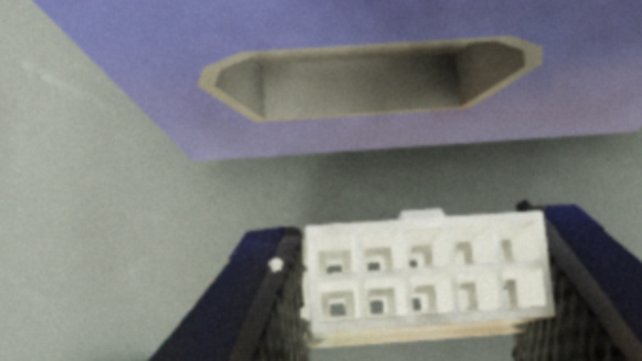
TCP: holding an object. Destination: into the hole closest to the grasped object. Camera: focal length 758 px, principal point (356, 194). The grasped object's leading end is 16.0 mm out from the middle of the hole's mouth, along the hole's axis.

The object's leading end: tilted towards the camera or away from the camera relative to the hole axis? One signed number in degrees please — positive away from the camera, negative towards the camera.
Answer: 4.8
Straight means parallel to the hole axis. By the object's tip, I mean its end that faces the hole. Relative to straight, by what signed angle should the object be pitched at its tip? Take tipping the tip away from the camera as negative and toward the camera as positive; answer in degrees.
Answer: +4.8°
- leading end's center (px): (410, 227)
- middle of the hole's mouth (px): (369, 85)
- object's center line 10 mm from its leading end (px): (418, 321)
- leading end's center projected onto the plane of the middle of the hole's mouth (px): (398, 82)
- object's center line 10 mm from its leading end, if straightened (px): (418, 321)
